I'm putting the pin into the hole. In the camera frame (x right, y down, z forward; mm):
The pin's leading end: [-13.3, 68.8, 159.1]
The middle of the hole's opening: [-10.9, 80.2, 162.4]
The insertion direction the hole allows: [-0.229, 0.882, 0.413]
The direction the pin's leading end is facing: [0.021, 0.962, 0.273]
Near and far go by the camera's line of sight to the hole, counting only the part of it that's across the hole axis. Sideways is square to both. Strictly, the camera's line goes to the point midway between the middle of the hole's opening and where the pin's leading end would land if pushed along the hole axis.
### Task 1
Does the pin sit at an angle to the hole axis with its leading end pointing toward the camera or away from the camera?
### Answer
Toward
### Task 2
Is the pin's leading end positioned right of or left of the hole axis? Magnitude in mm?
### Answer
Left, 5 mm
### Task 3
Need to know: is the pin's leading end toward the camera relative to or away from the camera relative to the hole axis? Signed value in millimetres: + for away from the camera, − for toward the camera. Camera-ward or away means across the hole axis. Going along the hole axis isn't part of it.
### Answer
+1
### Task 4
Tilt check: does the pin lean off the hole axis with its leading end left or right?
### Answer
Right
